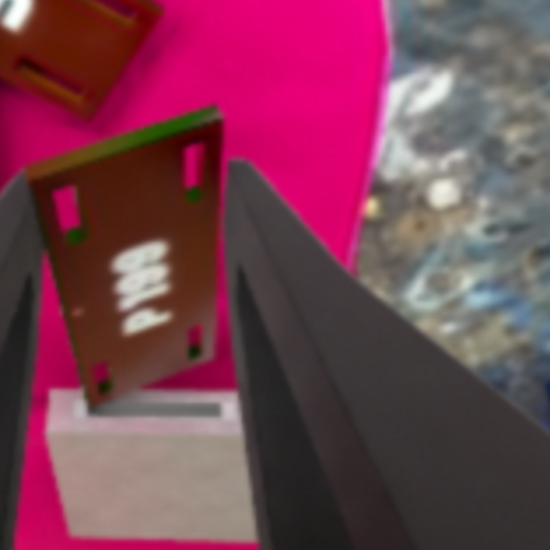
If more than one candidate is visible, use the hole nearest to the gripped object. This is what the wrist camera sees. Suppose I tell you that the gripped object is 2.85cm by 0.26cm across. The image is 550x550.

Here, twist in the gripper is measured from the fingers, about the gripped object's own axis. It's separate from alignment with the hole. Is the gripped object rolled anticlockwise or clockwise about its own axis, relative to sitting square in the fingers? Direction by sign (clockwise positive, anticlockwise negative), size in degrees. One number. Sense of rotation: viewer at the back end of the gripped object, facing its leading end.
-20
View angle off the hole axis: 27 deg
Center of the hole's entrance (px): [153, 409]
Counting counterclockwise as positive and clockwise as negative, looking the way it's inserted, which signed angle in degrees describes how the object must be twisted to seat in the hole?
-21°
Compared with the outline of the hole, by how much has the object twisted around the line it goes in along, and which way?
Anticlockwise, 21°.
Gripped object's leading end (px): [149, 377]
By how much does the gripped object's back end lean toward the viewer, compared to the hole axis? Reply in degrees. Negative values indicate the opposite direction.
7
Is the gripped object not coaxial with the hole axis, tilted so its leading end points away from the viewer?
Yes
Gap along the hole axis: 0.009 m
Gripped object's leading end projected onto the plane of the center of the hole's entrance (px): [151, 399]
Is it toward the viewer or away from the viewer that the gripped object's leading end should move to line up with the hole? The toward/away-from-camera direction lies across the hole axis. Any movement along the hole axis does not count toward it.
Toward
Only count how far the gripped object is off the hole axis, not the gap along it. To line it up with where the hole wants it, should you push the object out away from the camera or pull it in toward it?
Pull in
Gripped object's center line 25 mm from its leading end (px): [144, 322]
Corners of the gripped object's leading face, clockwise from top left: [83, 396], [209, 346], [214, 358], [87, 408]
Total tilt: 7 deg
